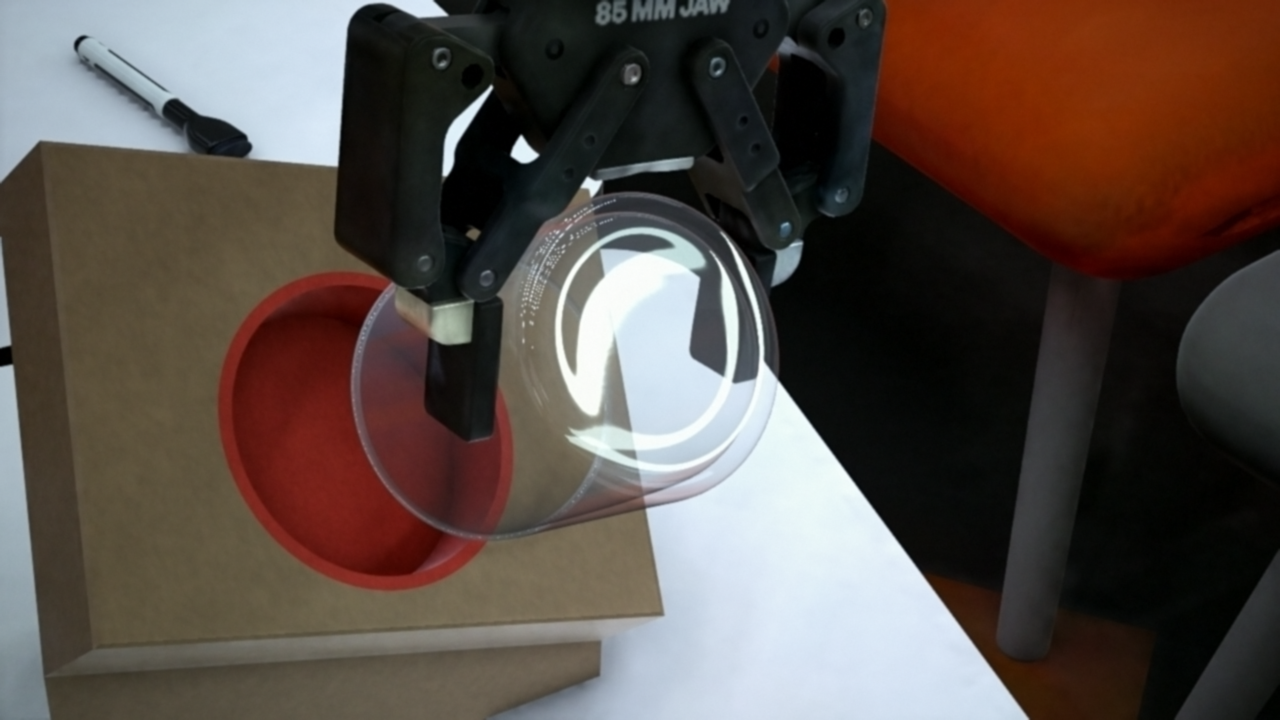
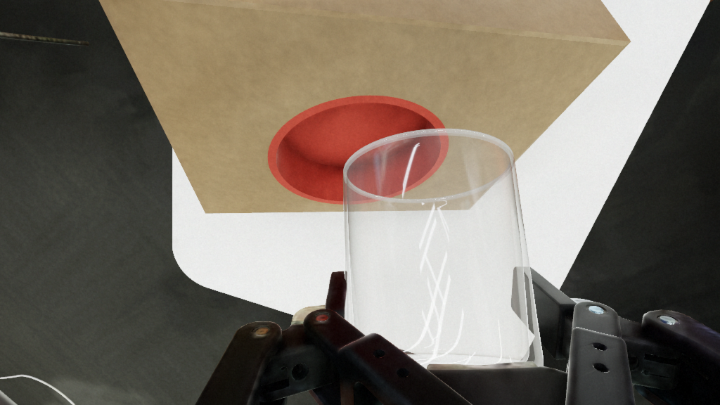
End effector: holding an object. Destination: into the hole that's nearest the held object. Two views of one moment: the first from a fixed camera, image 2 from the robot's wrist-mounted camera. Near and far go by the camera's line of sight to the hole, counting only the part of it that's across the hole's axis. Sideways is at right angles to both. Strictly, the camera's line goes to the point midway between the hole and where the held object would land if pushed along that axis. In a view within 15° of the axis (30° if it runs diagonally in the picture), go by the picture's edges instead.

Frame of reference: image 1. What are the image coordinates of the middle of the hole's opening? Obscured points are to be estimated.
(371, 427)

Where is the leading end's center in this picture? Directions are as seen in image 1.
(483, 394)

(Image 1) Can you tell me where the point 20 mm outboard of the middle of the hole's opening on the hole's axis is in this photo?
(408, 405)

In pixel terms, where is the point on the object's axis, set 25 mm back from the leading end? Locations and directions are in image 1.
(528, 381)

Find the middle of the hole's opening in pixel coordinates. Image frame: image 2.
(359, 162)

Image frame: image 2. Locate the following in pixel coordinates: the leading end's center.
(424, 171)

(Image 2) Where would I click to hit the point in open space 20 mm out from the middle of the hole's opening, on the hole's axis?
(363, 196)

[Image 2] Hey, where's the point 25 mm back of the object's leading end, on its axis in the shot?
(428, 219)

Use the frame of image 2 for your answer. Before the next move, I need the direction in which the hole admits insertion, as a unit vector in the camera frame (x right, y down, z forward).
[-0.10, -0.88, 0.47]

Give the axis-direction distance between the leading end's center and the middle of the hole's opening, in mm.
9.9

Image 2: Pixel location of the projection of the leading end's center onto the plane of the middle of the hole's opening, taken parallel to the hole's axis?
(421, 155)

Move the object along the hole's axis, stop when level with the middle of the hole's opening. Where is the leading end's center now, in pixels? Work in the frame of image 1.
(465, 405)

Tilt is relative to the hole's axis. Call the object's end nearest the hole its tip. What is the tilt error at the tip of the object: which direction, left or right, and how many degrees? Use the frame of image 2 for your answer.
Right, 7°

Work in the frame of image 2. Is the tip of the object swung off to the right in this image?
Yes.

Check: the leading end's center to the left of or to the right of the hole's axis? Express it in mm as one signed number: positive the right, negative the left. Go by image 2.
31.5

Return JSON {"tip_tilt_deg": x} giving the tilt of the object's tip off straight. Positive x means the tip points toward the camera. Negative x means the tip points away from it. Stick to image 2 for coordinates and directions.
{"tip_tilt_deg": 8}

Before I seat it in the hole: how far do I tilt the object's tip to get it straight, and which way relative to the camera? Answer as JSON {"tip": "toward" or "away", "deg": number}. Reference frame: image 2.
{"tip": "away", "deg": 8}

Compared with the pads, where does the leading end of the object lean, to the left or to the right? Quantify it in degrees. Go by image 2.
1° right
